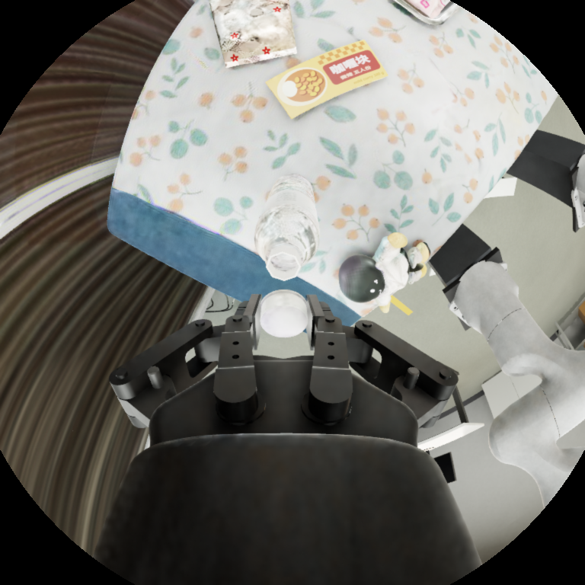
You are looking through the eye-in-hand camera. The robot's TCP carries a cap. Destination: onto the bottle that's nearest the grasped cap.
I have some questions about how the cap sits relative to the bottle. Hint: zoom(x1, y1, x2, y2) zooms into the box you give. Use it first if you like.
zoom(250, 230, 350, 330)
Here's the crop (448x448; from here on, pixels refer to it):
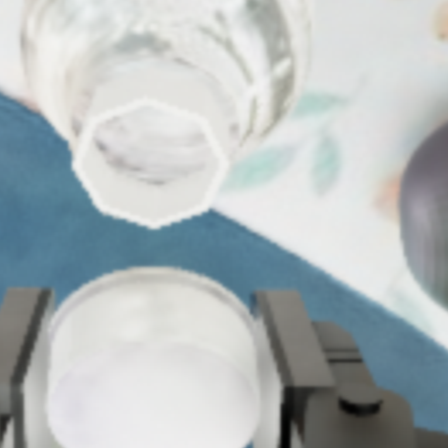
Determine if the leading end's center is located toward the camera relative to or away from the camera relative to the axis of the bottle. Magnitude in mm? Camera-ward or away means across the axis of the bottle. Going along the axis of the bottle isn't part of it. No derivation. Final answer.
away, 11.7 mm
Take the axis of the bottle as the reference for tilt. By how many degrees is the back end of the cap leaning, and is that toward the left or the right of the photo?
3°, toward the right.
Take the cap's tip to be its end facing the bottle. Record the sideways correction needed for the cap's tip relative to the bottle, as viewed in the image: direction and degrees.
Right, 3°
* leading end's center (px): (153, 348)
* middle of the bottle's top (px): (150, 165)
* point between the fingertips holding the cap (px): (152, 364)
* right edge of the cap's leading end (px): (258, 355)
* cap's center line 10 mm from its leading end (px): (153, 397)
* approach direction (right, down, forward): [0.03, -0.64, 0.77]
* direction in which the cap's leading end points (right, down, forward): [-0.03, -0.64, 0.77]
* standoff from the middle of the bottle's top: 30.9 mm
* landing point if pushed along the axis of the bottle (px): (164, 224)
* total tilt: 3°
